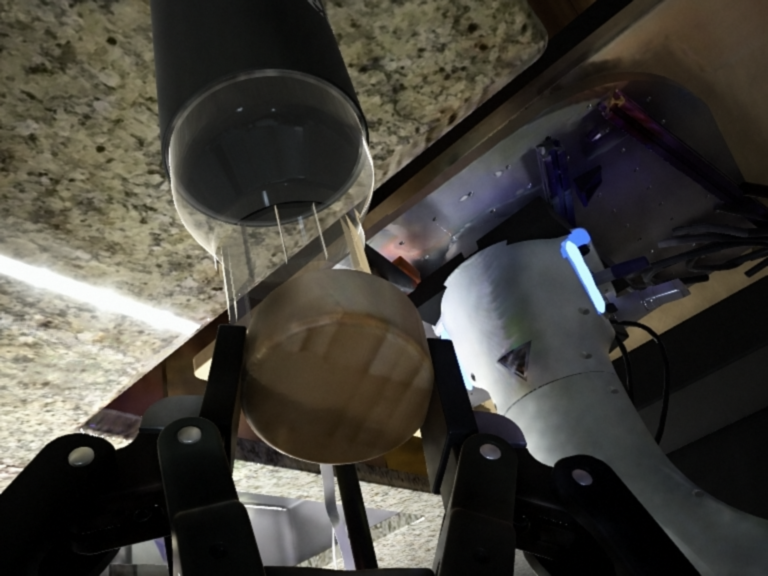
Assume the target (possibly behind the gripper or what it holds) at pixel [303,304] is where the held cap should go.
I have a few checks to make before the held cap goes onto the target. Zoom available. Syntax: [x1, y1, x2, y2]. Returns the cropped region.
[200, 160, 500, 460]
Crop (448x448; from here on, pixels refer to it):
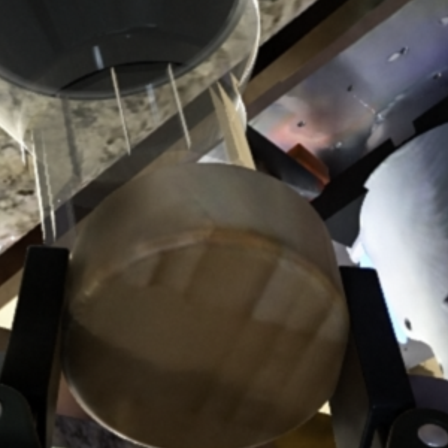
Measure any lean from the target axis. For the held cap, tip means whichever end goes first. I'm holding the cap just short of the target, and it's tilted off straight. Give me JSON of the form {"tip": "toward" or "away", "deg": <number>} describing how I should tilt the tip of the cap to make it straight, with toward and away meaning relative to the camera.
{"tip": "toward", "deg": 22}
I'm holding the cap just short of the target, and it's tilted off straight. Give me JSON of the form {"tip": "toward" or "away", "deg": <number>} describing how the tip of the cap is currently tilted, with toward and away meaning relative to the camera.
{"tip": "away", "deg": 22}
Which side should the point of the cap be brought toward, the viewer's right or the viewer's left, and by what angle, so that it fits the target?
The viewer's left, 8°
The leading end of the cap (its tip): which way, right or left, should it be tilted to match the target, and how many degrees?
Left, 8°
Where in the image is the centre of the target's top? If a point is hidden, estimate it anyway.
x=154, y=216
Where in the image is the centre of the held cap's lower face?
x=204, y=273
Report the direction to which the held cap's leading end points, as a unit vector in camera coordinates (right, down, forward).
[-0.08, -0.54, 0.84]
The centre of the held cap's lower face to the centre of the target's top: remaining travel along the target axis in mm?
15.3 mm
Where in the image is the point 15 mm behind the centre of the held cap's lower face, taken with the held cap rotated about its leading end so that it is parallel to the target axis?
x=222, y=343
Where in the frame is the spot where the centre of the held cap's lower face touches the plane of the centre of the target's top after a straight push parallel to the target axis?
x=188, y=209
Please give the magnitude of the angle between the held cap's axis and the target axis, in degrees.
23
